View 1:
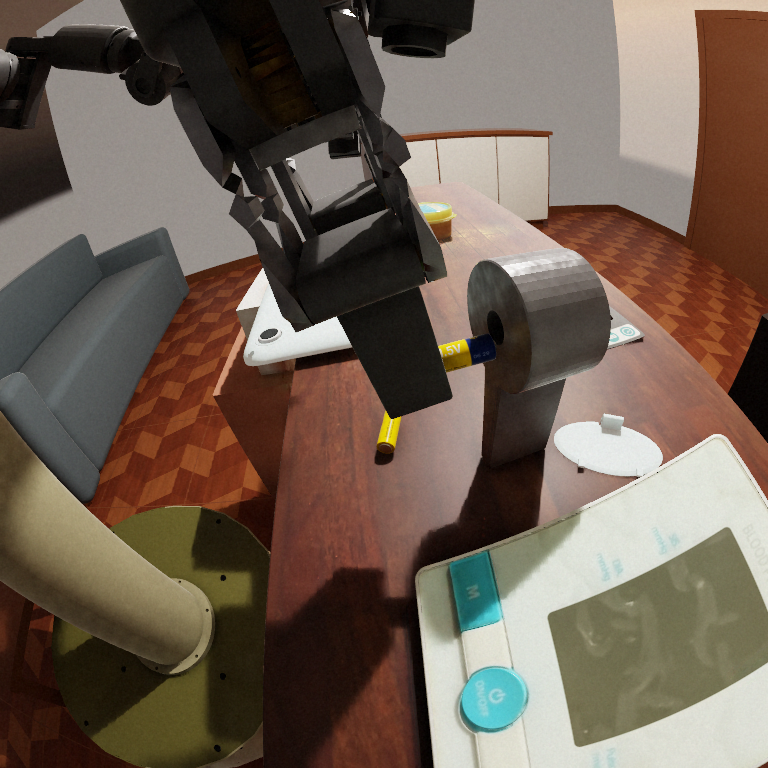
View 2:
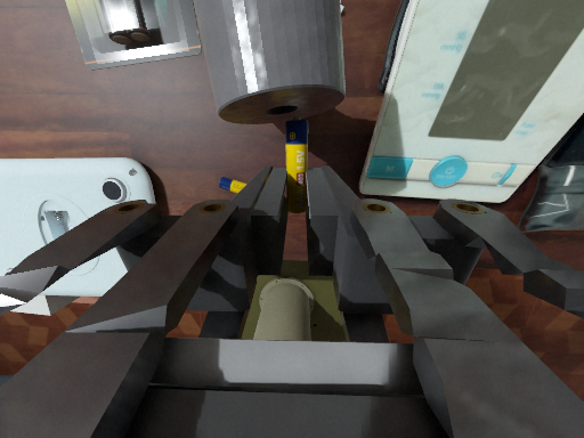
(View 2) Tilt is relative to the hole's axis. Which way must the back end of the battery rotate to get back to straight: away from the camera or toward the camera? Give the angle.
Toward the camera, 7°
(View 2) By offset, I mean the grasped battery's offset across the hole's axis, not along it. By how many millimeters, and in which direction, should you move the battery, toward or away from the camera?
3.4 mm toward the camera
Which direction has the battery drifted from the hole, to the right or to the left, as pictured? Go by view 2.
It has drifted to the right.
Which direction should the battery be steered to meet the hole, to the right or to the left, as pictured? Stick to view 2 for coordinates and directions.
It should be steered to the left.
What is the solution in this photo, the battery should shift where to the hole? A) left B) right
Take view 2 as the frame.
A
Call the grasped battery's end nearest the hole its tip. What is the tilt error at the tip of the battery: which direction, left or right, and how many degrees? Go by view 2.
Right, 7°
